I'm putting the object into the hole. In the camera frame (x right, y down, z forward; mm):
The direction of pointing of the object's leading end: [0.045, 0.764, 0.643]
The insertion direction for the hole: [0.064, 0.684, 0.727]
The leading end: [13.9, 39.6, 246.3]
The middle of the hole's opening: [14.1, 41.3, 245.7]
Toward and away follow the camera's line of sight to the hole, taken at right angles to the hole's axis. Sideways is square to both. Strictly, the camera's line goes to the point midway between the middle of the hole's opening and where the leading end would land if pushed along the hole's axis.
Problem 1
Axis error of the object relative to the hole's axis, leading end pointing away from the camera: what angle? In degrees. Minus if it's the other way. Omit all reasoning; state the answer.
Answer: -7

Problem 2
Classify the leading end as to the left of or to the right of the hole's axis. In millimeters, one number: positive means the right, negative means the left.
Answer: -0.2

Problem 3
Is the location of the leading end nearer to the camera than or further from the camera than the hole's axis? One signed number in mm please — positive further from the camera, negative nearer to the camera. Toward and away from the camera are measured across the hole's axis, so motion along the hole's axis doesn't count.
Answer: 1.7

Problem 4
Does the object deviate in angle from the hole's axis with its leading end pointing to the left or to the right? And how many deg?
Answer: 1 degree left
